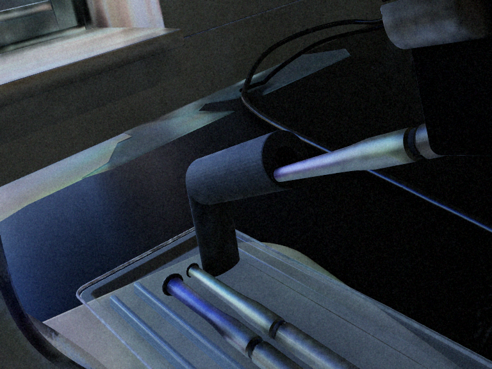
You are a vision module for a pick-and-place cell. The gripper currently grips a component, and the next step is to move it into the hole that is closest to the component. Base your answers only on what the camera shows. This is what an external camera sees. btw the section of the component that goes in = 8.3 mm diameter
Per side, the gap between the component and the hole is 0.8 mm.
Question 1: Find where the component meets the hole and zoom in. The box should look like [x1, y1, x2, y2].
[230, 130, 340, 240]
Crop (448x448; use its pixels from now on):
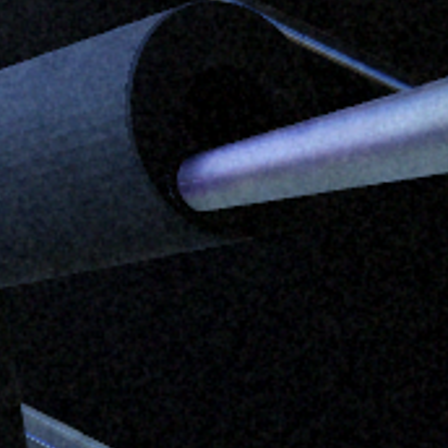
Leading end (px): (193, 182)
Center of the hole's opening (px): (229, 118)
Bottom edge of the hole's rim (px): (242, 172)
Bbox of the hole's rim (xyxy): [184, 64, 272, 173]
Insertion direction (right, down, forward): [-0.54, 0.13, 0.83]
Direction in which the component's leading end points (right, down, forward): [-0.58, 0.13, 0.81]
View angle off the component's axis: 40°
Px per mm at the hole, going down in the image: 11.1
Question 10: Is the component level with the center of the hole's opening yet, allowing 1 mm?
Yes
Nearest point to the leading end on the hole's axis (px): (231, 117)
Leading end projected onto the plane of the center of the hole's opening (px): (190, 183)
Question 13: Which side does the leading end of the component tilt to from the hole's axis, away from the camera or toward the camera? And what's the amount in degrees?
Toward, 2°
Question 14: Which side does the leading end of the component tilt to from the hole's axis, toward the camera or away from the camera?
Toward
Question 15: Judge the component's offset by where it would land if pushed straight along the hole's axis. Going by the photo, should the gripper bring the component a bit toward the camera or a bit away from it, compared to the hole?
A bit away from the camera, 6.0 mm.
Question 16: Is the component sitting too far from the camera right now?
No
